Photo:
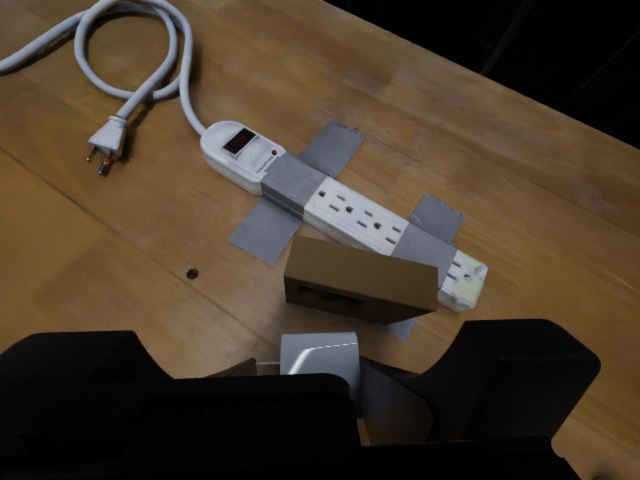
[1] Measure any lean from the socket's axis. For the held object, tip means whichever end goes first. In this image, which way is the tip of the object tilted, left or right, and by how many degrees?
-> Left, 14 degrees
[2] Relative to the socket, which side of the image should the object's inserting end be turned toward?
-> Right
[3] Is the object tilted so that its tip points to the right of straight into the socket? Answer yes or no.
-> no
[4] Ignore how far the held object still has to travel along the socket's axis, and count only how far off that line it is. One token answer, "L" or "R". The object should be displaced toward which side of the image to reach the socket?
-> R
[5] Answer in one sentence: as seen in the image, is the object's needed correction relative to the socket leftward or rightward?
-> Its needed correction is rightward.
